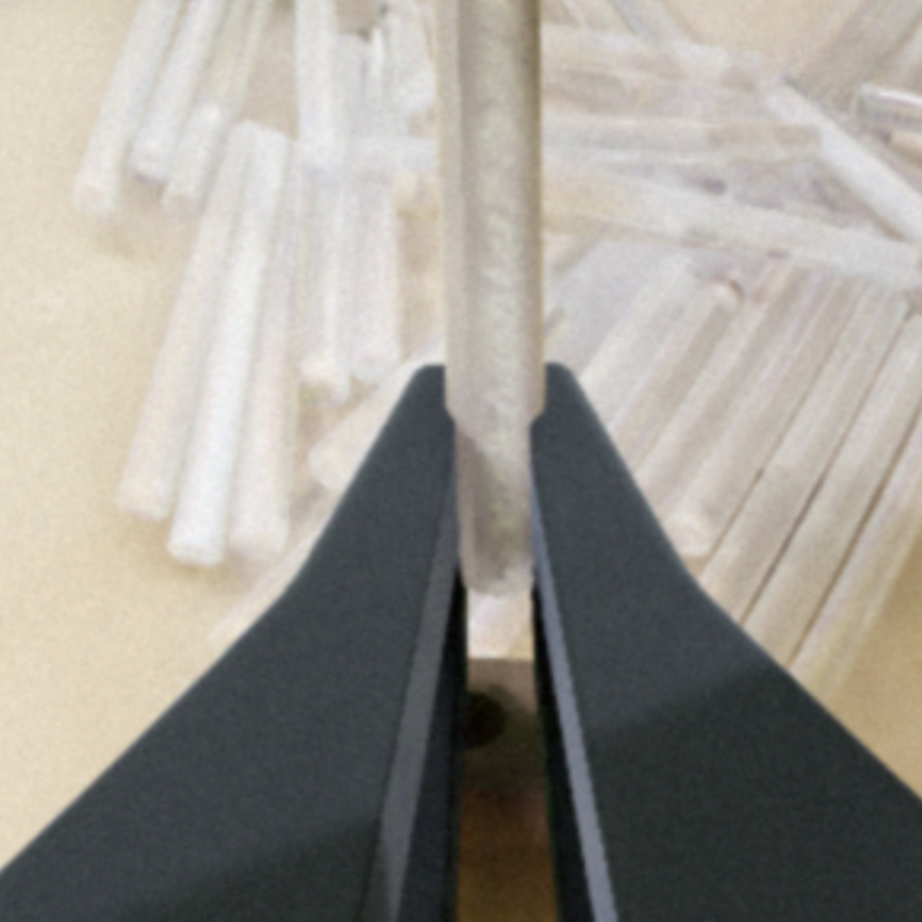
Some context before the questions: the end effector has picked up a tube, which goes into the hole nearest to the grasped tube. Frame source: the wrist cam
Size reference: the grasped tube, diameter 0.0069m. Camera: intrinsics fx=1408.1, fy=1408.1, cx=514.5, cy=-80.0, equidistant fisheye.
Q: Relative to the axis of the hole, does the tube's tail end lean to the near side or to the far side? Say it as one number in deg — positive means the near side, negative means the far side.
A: 3.3

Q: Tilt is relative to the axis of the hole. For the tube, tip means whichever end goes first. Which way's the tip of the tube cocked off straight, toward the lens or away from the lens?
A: Away

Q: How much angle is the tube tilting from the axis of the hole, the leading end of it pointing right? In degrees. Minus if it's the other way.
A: 1.4
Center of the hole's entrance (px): (459, 719)
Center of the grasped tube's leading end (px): (500, 572)
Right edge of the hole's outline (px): (507, 719)
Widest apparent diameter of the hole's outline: 94 px
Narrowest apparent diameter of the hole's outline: 60 px
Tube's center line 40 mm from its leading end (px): (488, 76)
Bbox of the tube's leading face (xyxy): [455, 545, 545, 600]
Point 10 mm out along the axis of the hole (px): (458, 626)
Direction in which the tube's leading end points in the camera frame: [0.02, 0.97, 0.23]
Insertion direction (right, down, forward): [-0.01, 0.99, 0.17]
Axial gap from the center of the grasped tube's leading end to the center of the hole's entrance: 15.2 mm
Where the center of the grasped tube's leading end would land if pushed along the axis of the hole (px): (499, 716)
